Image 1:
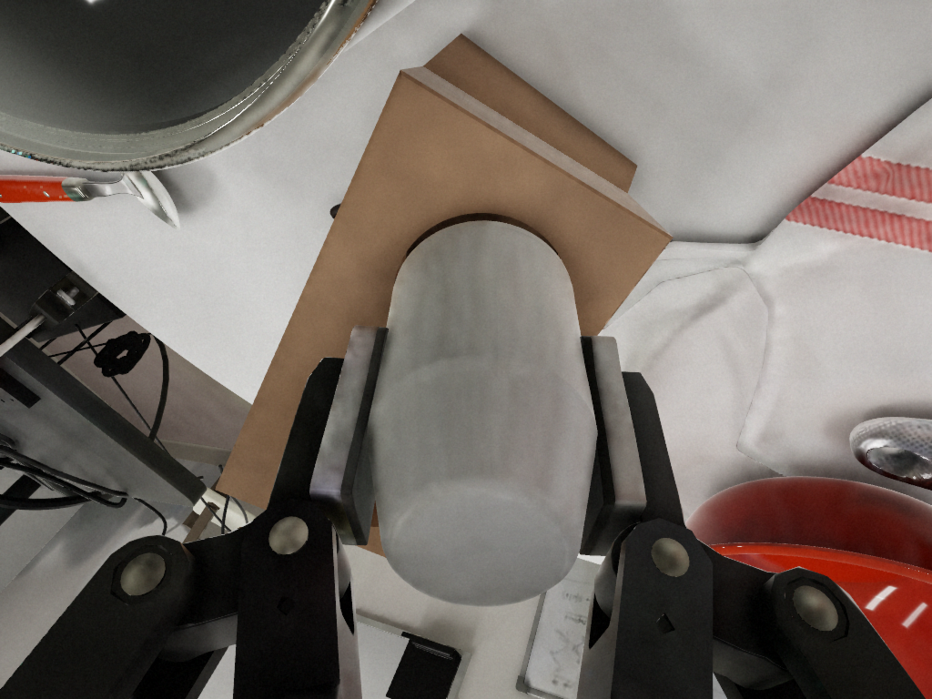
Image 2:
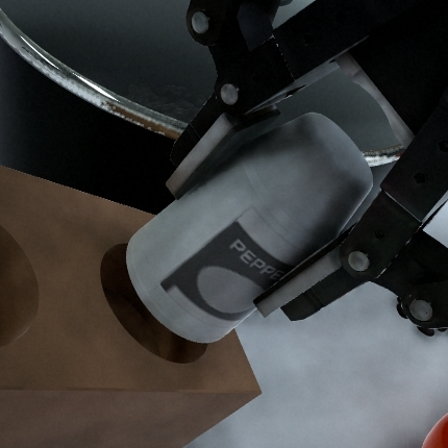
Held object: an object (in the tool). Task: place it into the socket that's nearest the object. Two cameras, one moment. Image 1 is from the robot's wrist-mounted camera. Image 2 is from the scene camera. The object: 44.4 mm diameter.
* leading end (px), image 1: (482, 306)
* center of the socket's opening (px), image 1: (481, 300)
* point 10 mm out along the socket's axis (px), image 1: (480, 316)
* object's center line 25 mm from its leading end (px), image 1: (482, 364)
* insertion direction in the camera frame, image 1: [0.03, -0.48, 0.88]
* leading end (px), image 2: (181, 283)
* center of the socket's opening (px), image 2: (157, 300)
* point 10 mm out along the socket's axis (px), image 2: (178, 283)
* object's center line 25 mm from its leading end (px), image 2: (232, 240)
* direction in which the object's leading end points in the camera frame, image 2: [-0.68, 0.57, 0.46]
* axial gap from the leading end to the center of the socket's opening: 9.6 mm
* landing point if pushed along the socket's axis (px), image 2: (161, 299)
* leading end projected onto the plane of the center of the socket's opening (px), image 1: (482, 291)
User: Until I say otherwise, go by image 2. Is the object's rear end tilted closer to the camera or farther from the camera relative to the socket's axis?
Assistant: closer
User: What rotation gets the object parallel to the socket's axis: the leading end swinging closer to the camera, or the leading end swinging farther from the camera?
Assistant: closer
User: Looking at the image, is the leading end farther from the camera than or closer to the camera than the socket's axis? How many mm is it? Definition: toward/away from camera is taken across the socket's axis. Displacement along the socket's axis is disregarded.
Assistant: 2.6 mm farther
